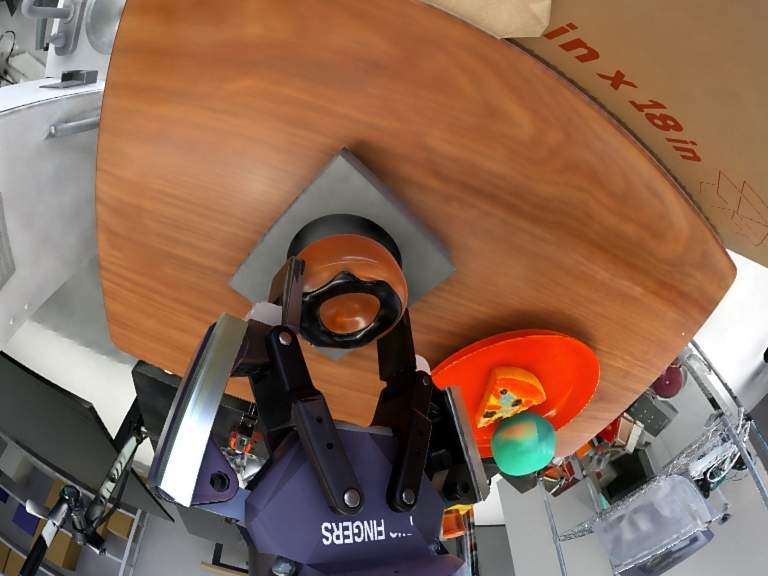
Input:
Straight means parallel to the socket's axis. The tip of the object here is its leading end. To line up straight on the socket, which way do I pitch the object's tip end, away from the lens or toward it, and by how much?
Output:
Away from the lens, 3°

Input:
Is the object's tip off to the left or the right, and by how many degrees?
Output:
The left, 14°

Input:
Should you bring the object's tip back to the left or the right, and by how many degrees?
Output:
The right, 14°

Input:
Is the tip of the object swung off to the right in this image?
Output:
No.
